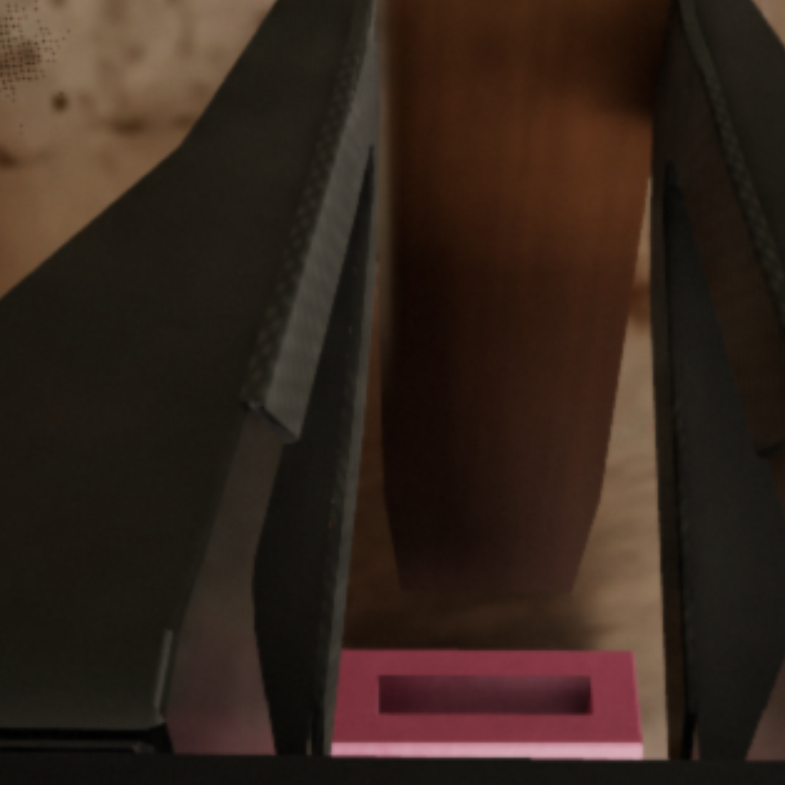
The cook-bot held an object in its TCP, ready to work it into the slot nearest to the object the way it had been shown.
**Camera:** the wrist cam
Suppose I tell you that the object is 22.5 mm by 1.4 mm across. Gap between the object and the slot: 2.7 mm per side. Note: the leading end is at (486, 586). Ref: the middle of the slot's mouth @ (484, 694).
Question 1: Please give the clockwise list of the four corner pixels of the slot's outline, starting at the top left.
(378, 675), (590, 676), (592, 714), (375, 713)

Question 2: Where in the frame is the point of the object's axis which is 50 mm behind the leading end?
(504, 311)

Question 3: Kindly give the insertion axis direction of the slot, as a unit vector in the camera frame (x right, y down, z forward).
[-0.07, 0.82, 0.56]

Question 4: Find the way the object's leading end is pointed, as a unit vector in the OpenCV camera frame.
[-0.09, 0.61, 0.79]

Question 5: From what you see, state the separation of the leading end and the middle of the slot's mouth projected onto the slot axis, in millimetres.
33.3 mm

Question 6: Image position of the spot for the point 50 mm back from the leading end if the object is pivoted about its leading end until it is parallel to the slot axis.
(501, 203)

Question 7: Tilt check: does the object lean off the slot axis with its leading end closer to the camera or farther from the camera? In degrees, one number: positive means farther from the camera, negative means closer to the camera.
+18

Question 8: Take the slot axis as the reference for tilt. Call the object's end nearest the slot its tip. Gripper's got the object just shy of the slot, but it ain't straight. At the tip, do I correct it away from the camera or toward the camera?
Toward

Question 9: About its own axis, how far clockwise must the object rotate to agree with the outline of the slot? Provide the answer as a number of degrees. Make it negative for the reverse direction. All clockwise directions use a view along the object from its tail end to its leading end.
0

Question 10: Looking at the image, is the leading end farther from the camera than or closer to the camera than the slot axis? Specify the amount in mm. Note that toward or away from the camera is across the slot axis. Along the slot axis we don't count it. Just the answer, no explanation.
closer, 15.5 mm

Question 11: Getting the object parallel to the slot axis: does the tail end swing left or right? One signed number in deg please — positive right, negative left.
-1
